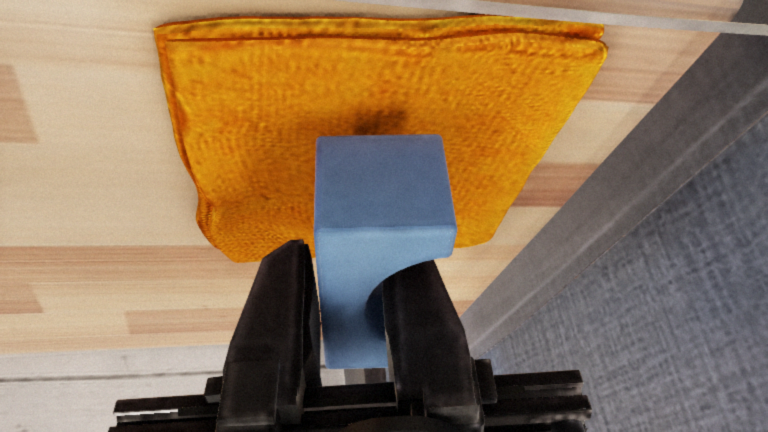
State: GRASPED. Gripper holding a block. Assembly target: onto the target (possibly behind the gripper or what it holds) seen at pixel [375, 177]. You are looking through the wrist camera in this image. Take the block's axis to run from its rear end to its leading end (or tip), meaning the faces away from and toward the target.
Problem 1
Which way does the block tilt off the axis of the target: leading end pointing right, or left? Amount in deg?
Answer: 4 degrees right
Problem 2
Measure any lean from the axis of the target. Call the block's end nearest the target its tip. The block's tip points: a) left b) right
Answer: b
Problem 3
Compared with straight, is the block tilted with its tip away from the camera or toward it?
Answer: It's tilted with its tip away from the camera.
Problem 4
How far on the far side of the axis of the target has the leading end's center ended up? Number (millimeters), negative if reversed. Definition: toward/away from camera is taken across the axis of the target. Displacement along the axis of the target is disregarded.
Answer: -8.5
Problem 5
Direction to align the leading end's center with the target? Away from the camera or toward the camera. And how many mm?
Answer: 8.5 mm away
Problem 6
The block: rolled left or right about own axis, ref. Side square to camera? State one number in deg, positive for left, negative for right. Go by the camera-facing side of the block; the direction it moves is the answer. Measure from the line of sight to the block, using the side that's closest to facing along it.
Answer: -4
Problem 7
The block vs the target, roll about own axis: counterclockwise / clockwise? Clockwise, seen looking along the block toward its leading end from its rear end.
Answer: Counterclockwise
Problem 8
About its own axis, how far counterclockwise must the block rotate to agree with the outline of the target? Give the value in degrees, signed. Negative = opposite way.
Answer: -4
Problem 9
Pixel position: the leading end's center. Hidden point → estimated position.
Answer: [376, 215]
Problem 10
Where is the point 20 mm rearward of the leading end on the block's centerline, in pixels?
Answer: [380, 276]
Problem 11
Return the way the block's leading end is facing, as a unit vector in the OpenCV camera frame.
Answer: [-0.05, -0.76, 0.65]
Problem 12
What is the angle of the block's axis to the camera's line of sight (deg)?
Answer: 50
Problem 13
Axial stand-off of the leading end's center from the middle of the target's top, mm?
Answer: 17.0 mm
